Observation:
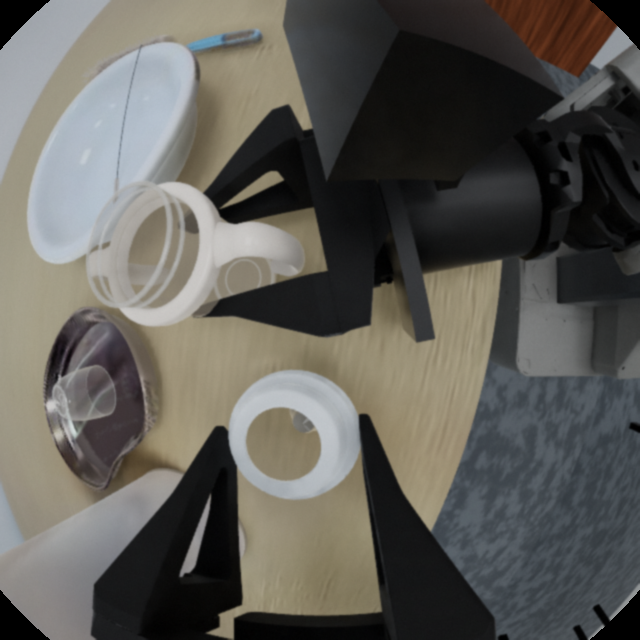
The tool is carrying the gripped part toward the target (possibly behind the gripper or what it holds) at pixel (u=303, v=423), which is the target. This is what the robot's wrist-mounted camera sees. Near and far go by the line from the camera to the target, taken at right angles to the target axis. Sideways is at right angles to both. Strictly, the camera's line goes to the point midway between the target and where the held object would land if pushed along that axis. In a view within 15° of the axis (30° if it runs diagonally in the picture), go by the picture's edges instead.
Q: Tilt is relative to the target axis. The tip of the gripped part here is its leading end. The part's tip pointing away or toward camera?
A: away
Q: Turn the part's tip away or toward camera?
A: toward
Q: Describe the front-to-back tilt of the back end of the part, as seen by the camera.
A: Leaning toward the camera
